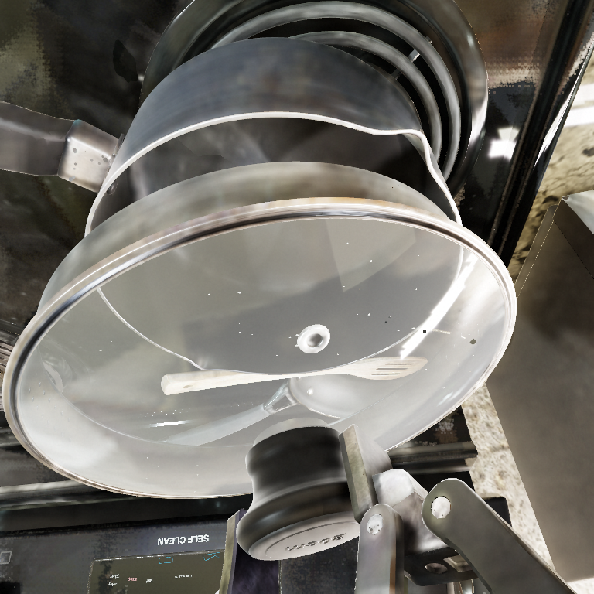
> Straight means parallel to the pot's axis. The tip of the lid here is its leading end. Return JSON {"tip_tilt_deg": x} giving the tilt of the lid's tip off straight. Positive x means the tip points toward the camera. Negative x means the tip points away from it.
{"tip_tilt_deg": -4}

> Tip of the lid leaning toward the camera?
No

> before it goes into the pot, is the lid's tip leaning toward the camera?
no

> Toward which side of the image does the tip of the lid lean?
Left

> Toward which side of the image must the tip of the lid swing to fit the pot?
Right

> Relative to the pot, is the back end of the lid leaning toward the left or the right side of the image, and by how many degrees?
Toward the right side, 10 degrees

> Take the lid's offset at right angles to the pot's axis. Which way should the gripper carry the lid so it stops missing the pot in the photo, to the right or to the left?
It should carry it to the right.

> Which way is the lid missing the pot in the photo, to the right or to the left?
It's missing it to the left.

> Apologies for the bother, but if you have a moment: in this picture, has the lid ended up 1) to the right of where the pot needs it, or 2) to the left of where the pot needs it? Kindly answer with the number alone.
2

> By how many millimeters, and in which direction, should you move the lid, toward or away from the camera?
8 mm away from the camera
